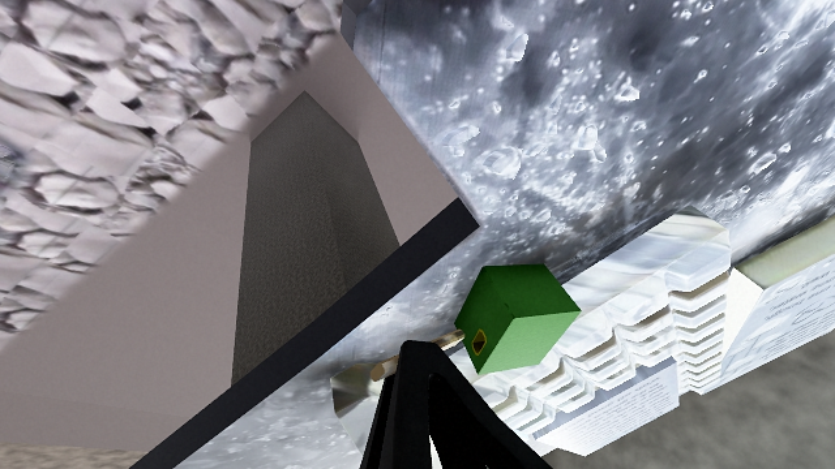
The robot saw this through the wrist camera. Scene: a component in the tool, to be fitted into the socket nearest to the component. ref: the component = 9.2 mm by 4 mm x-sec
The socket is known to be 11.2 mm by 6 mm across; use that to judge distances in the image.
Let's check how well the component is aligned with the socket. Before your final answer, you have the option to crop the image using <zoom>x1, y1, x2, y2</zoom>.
<zoom>400, 280, 540, 420</zoom>
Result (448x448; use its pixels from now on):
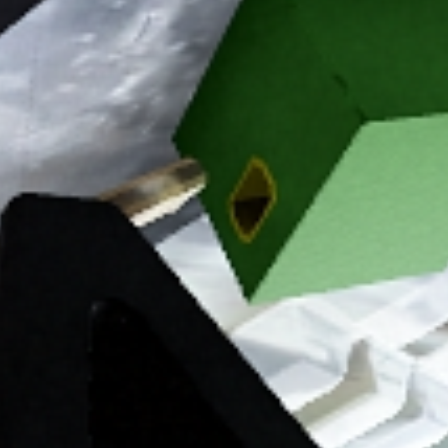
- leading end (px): (182, 183)
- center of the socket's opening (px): (251, 200)
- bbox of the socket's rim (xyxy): [232, 165, 270, 235]
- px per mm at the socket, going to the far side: 3.7
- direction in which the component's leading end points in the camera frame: [0.70, -0.07, 0.71]
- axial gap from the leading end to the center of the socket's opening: 1.36 cm
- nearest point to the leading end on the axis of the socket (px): (166, 212)
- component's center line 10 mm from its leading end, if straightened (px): (114, 191)
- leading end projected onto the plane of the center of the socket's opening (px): (268, 172)
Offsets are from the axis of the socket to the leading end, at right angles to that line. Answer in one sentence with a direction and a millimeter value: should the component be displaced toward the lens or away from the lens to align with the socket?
It should be displaced 5.7 mm away from the lens.
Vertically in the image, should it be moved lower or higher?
Lower
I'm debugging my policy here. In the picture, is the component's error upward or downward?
Upward
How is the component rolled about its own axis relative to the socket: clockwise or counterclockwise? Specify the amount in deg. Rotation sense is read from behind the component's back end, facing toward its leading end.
Can't tell exactly from this view: probably between 18 deg clockwise and 9 deg counterclockwise. I'd look again from closer, or from another side.
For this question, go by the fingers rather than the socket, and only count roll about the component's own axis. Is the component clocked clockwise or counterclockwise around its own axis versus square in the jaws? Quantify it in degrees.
Unclear from this view: somewhere between 28 deg clockwise and 0 deg. I'd look again from closer, or from another side.
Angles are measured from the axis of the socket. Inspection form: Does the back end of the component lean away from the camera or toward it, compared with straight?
The back end leans 20° toward the camera.
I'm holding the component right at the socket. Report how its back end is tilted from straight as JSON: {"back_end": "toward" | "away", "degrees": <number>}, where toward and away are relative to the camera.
{"back_end": "toward", "degrees": 20}
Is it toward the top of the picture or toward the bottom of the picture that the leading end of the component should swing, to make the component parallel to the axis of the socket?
down
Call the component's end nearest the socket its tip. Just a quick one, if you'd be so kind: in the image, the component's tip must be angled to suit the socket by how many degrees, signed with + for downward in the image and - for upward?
+11°
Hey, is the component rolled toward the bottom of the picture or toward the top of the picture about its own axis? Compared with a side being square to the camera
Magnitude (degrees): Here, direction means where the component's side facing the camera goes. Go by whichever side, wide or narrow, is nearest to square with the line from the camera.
Hard to tell from this view: somewhere between 31 deg up and 3 deg up. A closer look or another angle would help.
